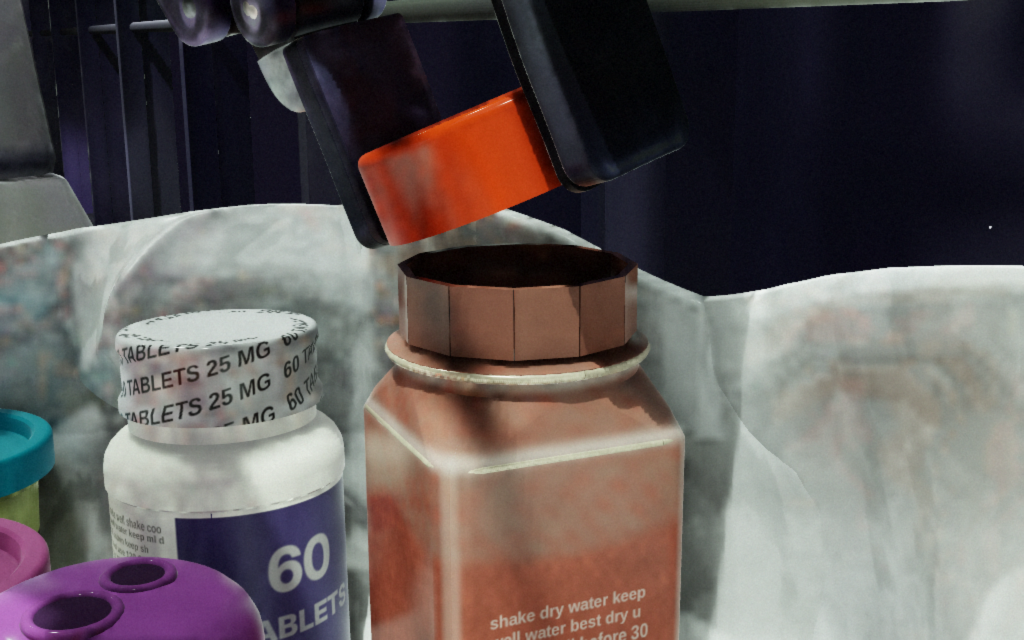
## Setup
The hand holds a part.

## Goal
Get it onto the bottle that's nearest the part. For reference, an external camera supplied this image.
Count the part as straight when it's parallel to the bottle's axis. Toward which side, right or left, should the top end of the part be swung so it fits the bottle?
right
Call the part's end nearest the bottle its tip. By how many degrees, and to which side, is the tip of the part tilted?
22° to the right
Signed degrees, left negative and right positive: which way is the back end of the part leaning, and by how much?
-22°
